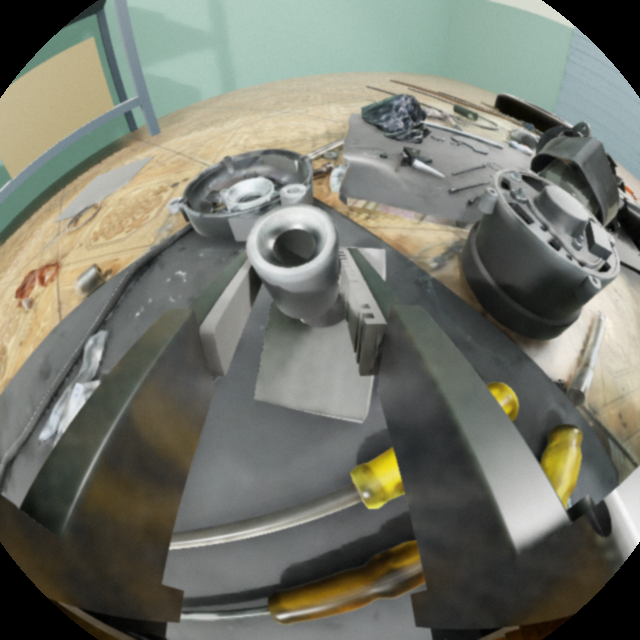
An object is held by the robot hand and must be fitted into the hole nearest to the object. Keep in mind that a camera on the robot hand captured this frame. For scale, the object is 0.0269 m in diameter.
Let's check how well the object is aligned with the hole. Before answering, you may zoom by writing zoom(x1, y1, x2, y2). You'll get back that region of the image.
zoom(220, 170, 400, 350)
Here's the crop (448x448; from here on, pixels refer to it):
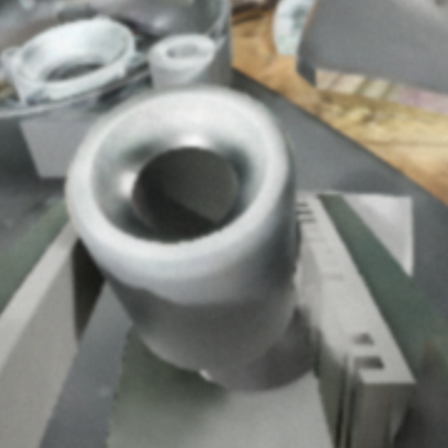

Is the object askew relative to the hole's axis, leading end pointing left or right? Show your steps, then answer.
Leading end at (211, 291)
30 mm back along its center line: (183, 187)
If it were straight, that would be at (142, 202)
The difference has a component of 39.5 px right
At about 7.94 px/mm, that's 39.5 / 7.94 = 5.0 mm
Its rear end leans asin(5.0 / 30) = 10° that way, so its leading end points left
Final answer: Left

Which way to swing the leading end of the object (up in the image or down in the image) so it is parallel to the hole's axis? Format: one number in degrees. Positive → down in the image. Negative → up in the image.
-3

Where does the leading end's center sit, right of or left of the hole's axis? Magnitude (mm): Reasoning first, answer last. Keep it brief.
Leading end at (211, 291), hole at (256, 308)
Gap along the axis ≈ 9.0 mm
Pushed straight in, it lands at (226, 309)
Its miss has a component of 30.4 px left
Scale that way ≈ 5.72 px/mm
Offset = 30.4 / 5.72 = 5.3 mm
Final answer: Left, 5.3 mm

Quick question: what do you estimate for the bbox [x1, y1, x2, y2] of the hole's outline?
[176, 231, 342, 392]

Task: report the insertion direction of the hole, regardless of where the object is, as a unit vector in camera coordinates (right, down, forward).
[0.23, 0.24, 0.94]

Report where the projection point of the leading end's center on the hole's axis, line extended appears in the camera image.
(244, 289)
